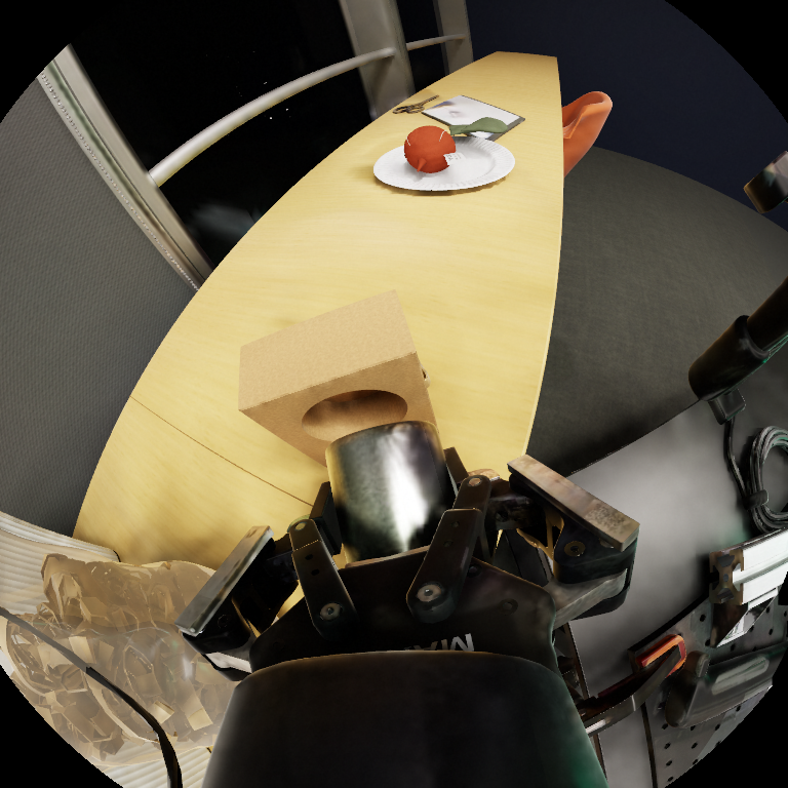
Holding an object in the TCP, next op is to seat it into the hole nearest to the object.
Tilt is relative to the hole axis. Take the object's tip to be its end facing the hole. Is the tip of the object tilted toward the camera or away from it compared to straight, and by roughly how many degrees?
Toward the camera, 10.6°

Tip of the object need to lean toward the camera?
No

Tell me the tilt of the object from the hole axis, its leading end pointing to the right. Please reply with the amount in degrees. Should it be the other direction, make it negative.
-0.9

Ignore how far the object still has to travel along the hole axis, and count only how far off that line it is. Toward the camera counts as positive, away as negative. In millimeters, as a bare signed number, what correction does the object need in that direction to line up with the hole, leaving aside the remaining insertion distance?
-10.4

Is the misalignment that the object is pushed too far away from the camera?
No
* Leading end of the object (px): [380, 437]
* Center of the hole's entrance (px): [355, 419]
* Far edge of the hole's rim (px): [360, 439]
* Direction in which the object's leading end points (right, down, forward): [-0.23, -0.92, 0.31]
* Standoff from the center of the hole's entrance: 17.7 mm
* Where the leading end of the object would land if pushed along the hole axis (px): [373, 406]
